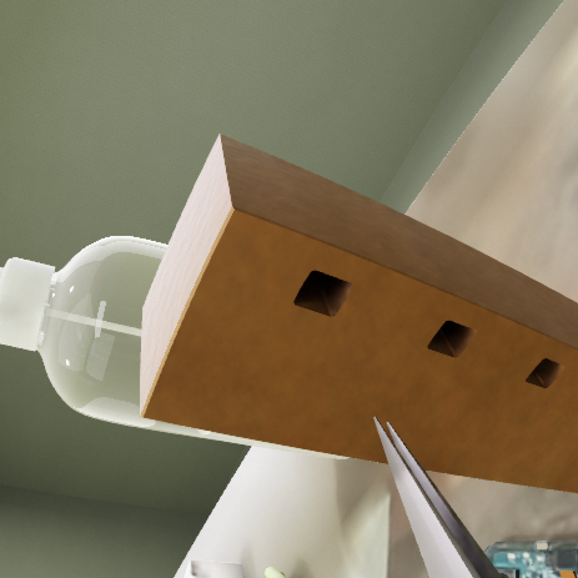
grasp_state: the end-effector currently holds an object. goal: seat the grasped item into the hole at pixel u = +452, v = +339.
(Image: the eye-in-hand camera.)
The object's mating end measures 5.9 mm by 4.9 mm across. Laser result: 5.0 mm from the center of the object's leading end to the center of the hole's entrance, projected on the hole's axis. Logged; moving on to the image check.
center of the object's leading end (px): (381, 420)
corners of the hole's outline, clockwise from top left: (446, 319), (478, 331), (457, 358), (425, 347)
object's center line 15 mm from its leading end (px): (416, 487)
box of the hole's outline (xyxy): [425, 319, 478, 358]
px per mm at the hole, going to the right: 6.1
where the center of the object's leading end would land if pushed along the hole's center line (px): (372, 399)
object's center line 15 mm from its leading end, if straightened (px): (411, 491)
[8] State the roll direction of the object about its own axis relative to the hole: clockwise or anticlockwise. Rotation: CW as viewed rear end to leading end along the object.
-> clockwise
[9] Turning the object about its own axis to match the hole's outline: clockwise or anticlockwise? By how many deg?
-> 10° anticlockwise
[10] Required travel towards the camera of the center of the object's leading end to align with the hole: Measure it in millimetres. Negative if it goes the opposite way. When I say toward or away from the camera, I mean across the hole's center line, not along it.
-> 4.0
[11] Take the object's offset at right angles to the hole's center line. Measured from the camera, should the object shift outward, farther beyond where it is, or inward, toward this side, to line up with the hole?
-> Inward
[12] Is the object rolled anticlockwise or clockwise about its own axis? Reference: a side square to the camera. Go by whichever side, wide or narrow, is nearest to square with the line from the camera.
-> anticlockwise
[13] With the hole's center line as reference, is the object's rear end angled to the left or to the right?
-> right
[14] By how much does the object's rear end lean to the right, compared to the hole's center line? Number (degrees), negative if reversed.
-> 3
